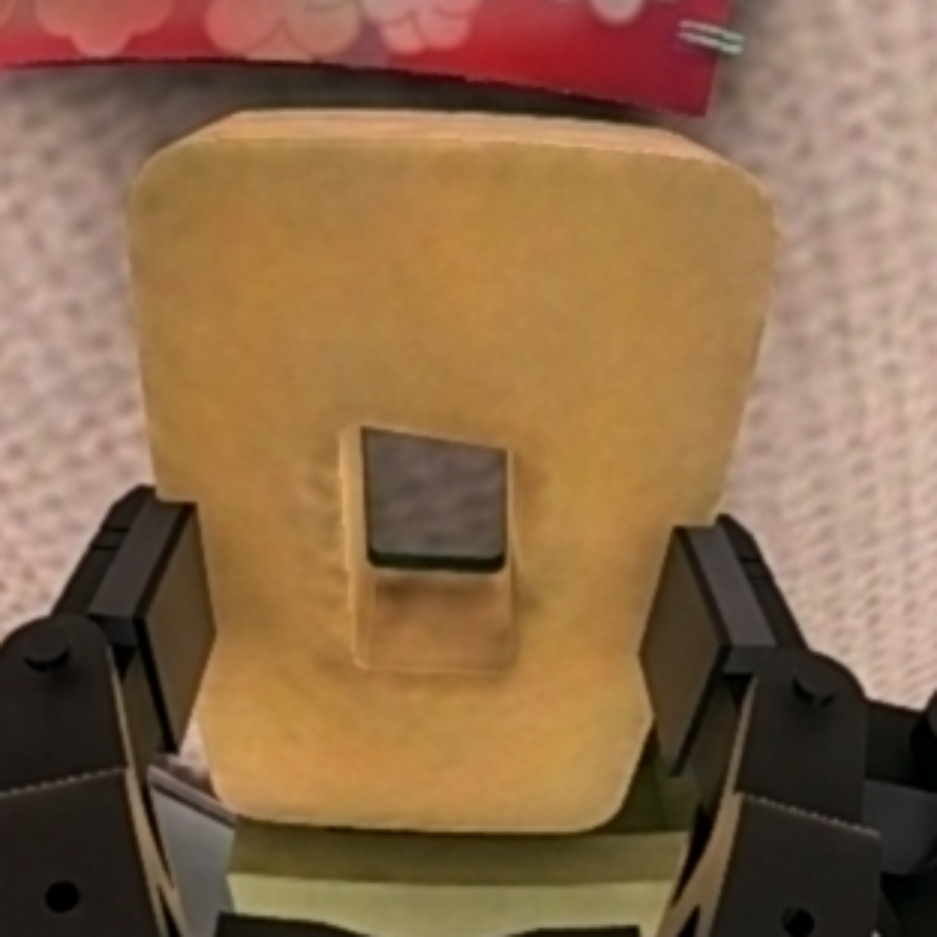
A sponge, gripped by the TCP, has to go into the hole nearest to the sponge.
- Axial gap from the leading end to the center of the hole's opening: 1 mm
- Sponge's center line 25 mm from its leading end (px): (422, 680)
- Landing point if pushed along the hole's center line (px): (417, 774)
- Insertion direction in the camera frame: [-0.08, 0.82, 0.56]
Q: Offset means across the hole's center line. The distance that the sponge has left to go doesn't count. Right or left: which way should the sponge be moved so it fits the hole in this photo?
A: right
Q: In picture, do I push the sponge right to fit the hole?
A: Yes
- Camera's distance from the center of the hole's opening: 15.8 cm
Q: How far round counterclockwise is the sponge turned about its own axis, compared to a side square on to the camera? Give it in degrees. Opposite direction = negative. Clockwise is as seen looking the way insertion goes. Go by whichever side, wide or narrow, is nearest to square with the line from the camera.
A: +1
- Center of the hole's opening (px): (515, 769)
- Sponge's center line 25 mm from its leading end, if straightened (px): (427, 682)
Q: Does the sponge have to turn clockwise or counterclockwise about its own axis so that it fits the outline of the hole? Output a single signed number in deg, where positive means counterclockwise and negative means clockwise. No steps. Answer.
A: +1
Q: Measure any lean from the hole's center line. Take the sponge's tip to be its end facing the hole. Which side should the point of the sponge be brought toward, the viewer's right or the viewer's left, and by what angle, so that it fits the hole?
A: The viewer's left, 2°
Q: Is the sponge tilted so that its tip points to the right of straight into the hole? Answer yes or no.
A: yes
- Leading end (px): (417, 771)
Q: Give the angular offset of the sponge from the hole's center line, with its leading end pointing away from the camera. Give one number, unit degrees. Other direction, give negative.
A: 0
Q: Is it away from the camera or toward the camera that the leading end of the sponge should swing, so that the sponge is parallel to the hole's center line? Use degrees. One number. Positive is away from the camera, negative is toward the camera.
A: 0
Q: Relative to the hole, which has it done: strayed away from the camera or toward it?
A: toward
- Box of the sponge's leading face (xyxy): [239, 705, 590, 835]
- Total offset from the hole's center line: 19 mm
